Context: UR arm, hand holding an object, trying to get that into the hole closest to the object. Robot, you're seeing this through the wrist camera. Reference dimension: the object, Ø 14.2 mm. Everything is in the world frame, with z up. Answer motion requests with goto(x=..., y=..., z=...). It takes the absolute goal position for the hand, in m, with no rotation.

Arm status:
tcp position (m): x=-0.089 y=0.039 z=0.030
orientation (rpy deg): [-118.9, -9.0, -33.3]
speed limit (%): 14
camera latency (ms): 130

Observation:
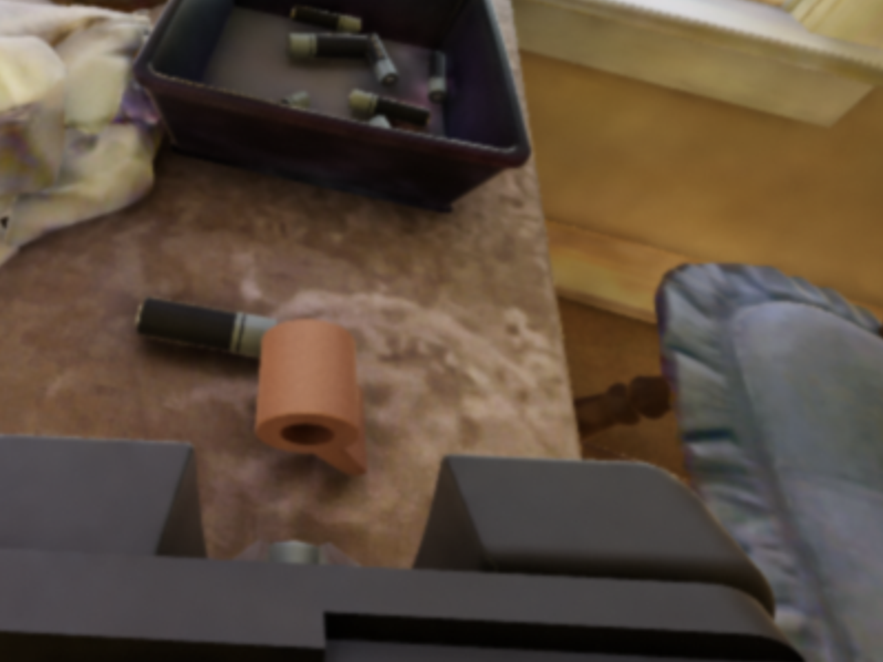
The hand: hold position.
goto(x=-0.089, y=0.039, z=0.030)
